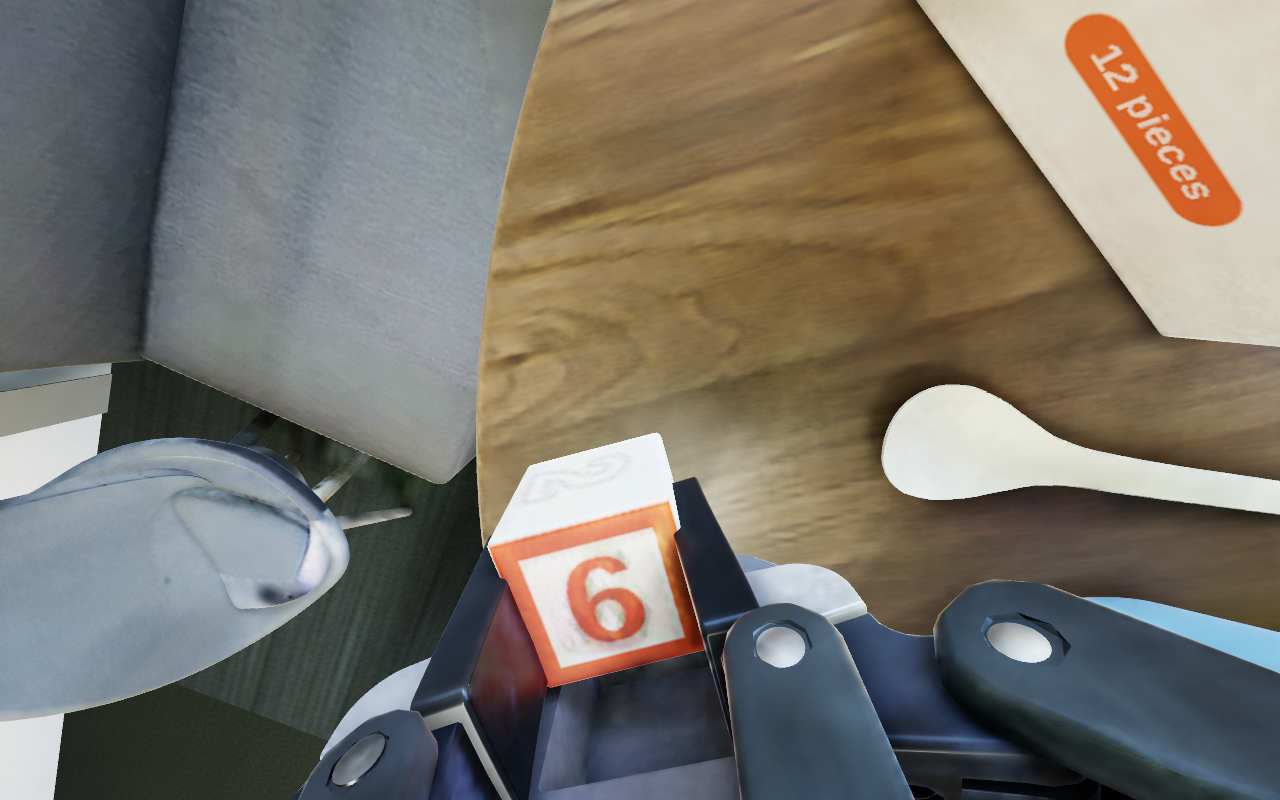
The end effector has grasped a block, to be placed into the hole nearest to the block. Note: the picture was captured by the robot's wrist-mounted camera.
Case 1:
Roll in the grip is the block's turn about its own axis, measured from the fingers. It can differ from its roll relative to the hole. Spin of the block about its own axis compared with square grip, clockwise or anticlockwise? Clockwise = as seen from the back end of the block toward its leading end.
Clockwise
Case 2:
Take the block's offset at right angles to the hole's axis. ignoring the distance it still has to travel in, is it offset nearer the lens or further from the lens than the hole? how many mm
further from the lens, 12 mm
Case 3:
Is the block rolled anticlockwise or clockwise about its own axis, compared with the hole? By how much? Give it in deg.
2° anticlockwise
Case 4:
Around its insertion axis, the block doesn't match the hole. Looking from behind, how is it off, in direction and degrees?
Counter-clockwise by 2°
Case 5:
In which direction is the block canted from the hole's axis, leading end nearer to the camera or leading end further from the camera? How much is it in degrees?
2° further
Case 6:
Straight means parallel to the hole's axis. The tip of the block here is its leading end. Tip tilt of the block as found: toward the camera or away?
As found, the tip is tilted 2° away from the camera.
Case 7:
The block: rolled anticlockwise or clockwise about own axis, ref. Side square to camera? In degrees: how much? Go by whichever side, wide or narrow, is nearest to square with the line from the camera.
13° clockwise
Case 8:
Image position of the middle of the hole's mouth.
(650, 672)
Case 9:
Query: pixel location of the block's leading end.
(629, 608)
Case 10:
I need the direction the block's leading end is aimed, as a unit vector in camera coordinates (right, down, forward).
[0.26, 0.93, 0.26]
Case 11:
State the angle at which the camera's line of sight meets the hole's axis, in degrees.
47
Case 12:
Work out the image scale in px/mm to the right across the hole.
5.7
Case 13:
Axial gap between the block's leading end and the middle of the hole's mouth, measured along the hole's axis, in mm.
5 mm
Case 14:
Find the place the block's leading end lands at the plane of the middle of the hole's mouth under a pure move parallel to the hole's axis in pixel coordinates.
(636, 630)
